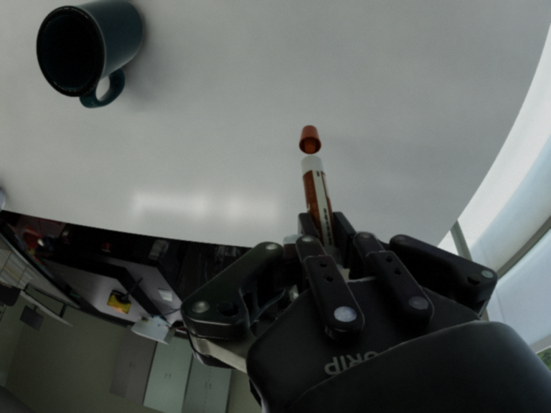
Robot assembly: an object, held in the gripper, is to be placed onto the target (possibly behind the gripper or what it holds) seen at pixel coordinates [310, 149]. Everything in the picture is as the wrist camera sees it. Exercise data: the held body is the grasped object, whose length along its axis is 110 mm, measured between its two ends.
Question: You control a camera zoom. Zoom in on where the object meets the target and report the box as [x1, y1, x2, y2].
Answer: [260, 100, 360, 200]
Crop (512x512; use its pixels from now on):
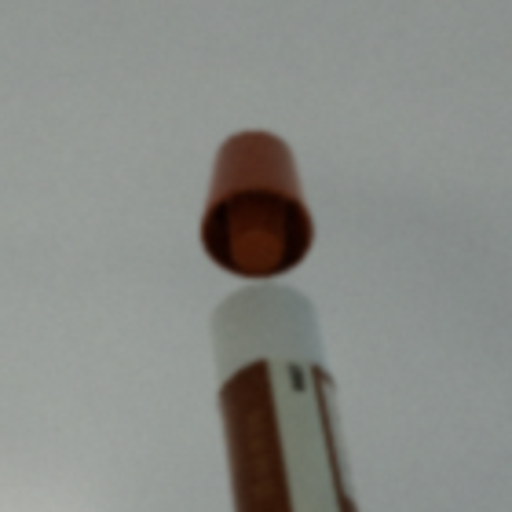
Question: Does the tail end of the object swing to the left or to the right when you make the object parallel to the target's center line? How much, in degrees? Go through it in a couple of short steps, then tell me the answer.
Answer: Leading end at (263, 323)
30 mm back along its center line: (288, 466)
If it were straight, that would be at (266, 455)
The difference has a component of 21.9 px to the right
At about 7.17 px/mm, that's 21.9 / 7.17 = 3.1 mm
Its tail end leans asin(3.1 / 30) = 6° that way, so its leading end points to the left
Final answer: 6° left
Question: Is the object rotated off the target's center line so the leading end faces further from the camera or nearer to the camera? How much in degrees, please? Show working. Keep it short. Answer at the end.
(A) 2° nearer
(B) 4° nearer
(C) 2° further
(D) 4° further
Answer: Leading end at (263, 323)
30 mm back along its center line: (288, 466)
If it were straight, that would be at (266, 455)
The difference has a component of 11.9 px further from the camera
At about 5.22 px/mm, that's 11.9 / 5.22 = 2.3 mm
Its tail end leans asin(2.3 / 30) = 4° that way, so its leading end points nearer to the camera
Final answer: B
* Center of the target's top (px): (257, 252)
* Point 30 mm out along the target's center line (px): (260, 368)
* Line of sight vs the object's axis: 42°
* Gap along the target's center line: 17.1 mm
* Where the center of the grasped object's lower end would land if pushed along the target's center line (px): (261, 260)
